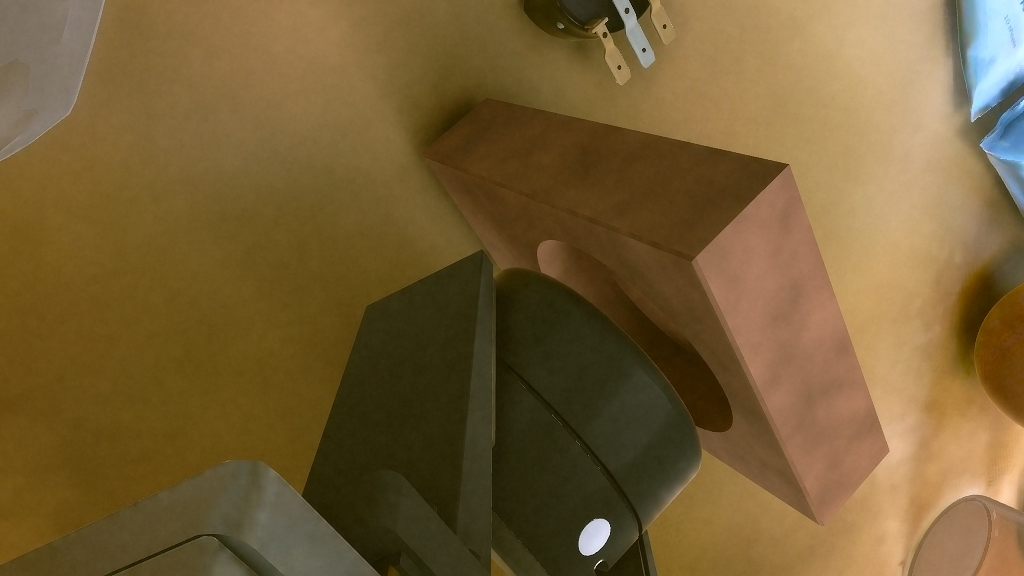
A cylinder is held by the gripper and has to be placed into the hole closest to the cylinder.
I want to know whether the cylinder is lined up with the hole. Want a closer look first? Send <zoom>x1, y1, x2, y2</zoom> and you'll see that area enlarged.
<zoom>380, 96, 860, 576</zoom>
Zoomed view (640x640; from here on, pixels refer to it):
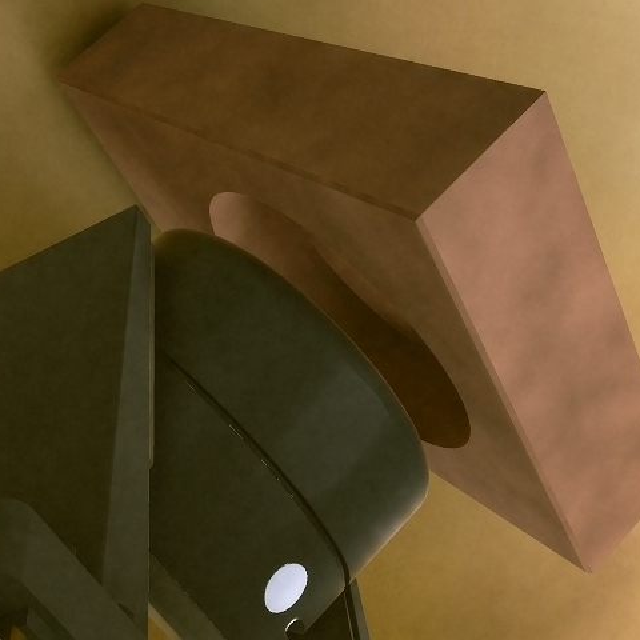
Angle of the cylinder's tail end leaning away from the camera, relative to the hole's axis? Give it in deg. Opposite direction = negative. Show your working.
If it were straight, the cylinder would be seen about 77° from end-on
It's seen about 74° from end-on
Its tail end leans 77 - 74 = 3° closer to the camera, so its leading end points farther from the camera
So: -3
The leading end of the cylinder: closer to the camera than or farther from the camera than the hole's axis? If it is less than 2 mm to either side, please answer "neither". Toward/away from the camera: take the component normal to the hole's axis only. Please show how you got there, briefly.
Leading end at [294, 357], hole at [331, 322]
Gap along the axis ≈ 10.8 mm
Pushed straight in, it lands at [343, 309]
Its miss has a component of 18.1 px closer to the camera
Scale that way ≈ 1.78 px/mm
Offset = 18.1 / 1.78 = 10.2 mm
So: closer
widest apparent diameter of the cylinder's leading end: 361 px
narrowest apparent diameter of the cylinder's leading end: 101 px
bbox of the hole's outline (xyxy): [209, 192, 469, 447]
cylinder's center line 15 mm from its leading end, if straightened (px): [225, 426]
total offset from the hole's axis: 10.2 mm
